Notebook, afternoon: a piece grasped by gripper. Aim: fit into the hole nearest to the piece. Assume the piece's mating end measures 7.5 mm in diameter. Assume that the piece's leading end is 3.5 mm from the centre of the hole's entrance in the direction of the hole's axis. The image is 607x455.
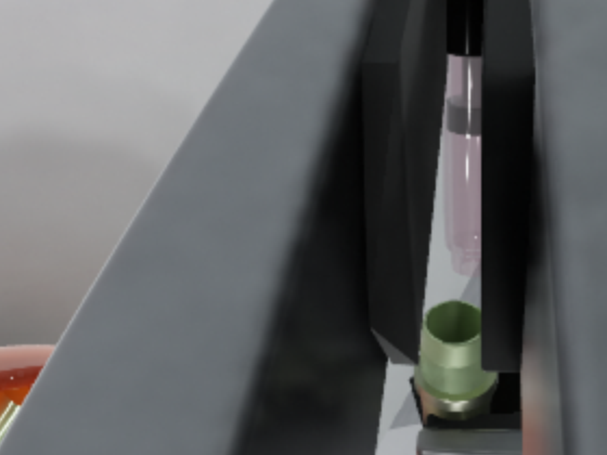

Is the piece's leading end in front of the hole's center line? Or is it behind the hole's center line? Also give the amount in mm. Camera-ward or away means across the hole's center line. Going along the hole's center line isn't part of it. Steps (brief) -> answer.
Leading end at (472, 266), hole at (454, 322)
Gap along the axis ≈ 3.5 mm
Pushed straight in, it lands at (472, 284)
Its miss has a component of 37.7 px away from the viewer
Scale that way ≈ 5.56 px/mm
Offset = 37.7 / 5.56 = 6.8 mm
Final answer: behind, 6.8 mm

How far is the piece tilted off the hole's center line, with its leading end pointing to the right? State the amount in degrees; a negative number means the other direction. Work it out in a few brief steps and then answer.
Leading end at (472, 266)
30 mm back along its center line: (473, 45)
If it were straight, that would be at (473, 73)
The difference has a component of 0.8 px to the right
At about 8.78 px/mm, that's 0.8 / 8.78 = 0.1 mm
Its rear end leans asin(0.1 / 30) = 0° that way
Final answer: 0

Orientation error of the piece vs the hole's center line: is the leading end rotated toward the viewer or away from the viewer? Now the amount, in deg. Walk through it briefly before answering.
If it were straight, the piece would be seen about 44° from end-on
It's seen about 61° from end-on
Its rear end leans 61 - 44 = 17° away from the viewer, so its leading end points toward the viewer
Final answer: toward, 17°
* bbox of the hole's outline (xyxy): [426, 301, 483, 343]
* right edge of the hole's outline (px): (483, 321)
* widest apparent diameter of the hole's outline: 57 px
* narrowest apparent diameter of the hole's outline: 41 px
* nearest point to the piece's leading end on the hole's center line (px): (454, 304)
